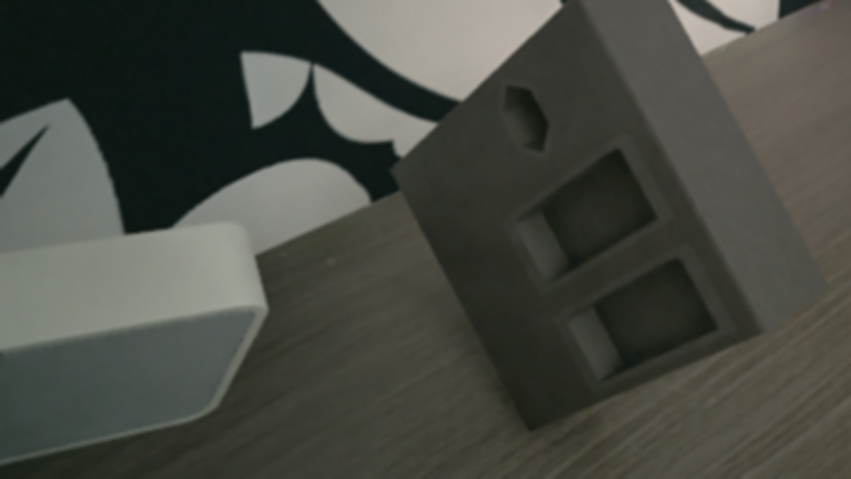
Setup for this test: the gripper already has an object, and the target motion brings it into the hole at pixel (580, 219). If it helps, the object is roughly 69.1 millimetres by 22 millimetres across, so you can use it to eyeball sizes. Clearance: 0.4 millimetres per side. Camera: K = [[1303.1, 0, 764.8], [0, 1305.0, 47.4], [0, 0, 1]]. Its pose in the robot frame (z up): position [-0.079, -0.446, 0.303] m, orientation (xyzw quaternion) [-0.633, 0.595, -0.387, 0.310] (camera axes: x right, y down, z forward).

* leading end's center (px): (232, 321)
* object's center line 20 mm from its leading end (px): (144, 338)
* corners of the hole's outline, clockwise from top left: (512, 221), (617, 145), (658, 218), (547, 285)
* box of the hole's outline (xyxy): [512, 145, 658, 285]
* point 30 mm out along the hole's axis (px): (497, 262)
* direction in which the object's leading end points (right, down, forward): [0.78, -0.06, 0.62]
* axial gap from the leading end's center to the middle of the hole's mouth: 100.0 mm
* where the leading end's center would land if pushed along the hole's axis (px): (552, 169)

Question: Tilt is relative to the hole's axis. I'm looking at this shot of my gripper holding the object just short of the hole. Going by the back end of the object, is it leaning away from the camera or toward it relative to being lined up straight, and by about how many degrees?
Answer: Away from the camera, 1.5°

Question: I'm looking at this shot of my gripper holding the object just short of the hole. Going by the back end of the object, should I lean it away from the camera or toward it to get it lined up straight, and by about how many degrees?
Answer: Toward the camera, 1.5°

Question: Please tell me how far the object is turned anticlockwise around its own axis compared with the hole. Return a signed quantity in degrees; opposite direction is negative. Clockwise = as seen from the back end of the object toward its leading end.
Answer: 11.3

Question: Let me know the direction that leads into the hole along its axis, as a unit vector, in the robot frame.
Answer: [0.73, -0.68, 0.00]

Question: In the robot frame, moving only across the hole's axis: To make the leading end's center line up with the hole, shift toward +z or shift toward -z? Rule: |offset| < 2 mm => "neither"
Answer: -z

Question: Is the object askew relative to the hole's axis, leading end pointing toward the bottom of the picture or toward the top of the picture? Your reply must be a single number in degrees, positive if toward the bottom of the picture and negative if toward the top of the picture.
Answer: 15.7

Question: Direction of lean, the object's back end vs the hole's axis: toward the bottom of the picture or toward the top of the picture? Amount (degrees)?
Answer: 15.7° up

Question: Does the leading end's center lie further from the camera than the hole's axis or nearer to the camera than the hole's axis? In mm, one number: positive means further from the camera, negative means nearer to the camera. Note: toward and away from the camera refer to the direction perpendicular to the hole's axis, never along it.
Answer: 1.3

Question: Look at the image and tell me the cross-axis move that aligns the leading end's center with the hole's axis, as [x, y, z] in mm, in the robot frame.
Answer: [-8.9, -9.6, -10.7]
